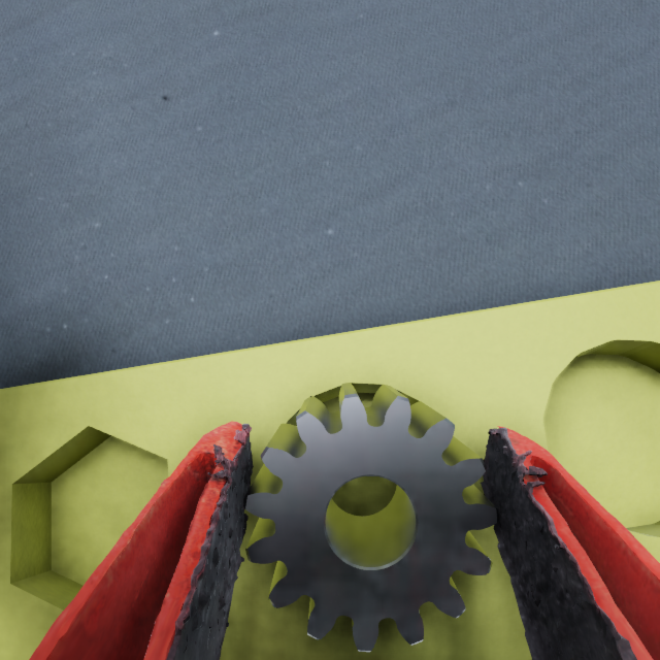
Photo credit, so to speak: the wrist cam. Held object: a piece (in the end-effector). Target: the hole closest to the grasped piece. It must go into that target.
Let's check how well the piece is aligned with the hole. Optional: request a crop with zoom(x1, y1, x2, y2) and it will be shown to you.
zoom(190, 280, 570, 660)
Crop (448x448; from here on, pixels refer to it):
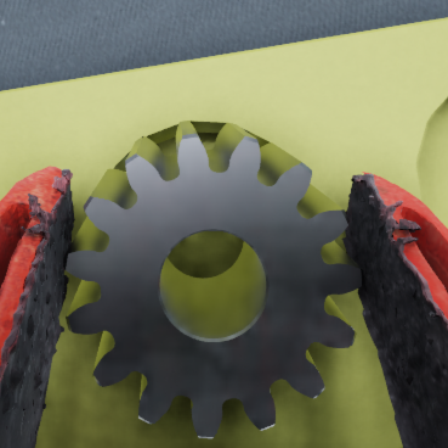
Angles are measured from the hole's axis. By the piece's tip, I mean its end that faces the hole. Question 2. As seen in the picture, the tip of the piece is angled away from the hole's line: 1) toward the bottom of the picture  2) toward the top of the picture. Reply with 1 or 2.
2
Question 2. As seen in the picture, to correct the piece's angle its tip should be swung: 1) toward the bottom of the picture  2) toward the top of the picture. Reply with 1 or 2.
1
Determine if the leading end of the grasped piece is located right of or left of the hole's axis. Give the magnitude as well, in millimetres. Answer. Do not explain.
left, 0.3 mm
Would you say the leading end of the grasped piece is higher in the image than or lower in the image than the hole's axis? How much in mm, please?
lower, 0.6 mm
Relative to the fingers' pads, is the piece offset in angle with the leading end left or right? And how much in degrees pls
0 degrees
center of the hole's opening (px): (204, 232)
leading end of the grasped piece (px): (202, 236)
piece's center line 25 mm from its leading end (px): (212, 284)
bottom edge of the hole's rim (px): (206, 356)
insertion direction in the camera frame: [0.07, 0.26, 0.96]
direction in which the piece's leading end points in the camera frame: [0.01, 0.03, 1.00]
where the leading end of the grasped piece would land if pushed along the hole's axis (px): (202, 235)
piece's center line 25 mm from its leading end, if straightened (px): (201, 240)
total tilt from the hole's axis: 14 degrees
